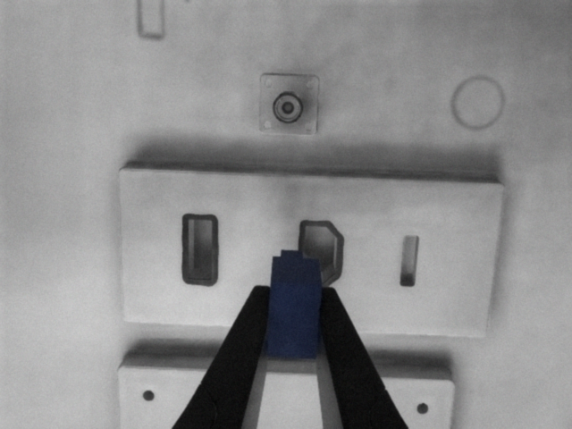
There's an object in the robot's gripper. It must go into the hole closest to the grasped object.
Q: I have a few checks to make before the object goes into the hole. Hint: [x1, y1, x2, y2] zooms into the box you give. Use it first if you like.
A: [240, 190, 390, 340]
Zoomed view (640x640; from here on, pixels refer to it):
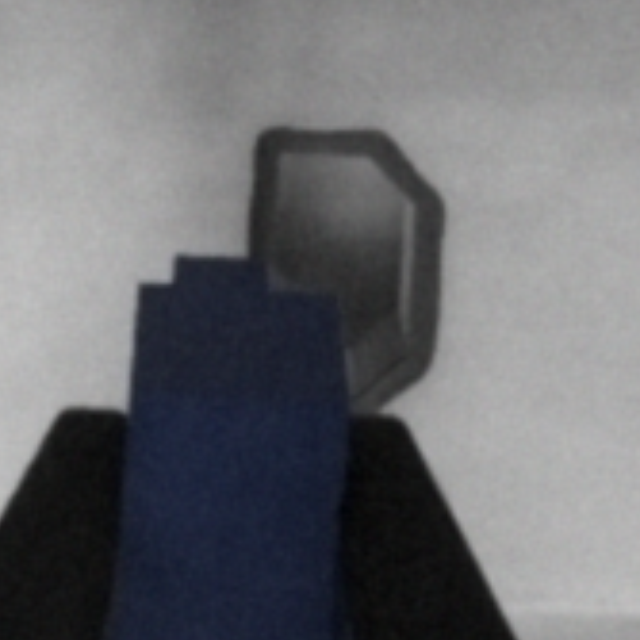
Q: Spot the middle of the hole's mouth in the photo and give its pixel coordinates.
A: [342, 279]
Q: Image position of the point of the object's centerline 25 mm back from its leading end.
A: [228, 549]
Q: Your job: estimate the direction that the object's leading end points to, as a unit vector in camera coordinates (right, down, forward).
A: [0.01, -0.32, 0.95]
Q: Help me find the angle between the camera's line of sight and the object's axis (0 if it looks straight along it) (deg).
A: 25 deg
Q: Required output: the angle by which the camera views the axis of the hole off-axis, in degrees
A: 18 deg
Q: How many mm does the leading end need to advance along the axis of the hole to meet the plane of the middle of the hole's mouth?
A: 13.2 mm
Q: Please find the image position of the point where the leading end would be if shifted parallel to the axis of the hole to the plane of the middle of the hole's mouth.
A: [230, 307]
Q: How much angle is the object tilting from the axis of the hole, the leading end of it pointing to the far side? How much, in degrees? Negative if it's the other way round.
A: -5
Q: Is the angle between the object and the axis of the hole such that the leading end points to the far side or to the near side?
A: near side
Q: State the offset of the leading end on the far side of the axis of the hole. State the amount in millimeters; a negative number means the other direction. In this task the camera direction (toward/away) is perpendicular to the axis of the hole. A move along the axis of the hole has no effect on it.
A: 1.8
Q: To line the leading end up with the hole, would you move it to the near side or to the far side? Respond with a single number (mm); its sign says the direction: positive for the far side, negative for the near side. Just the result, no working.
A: -1.8
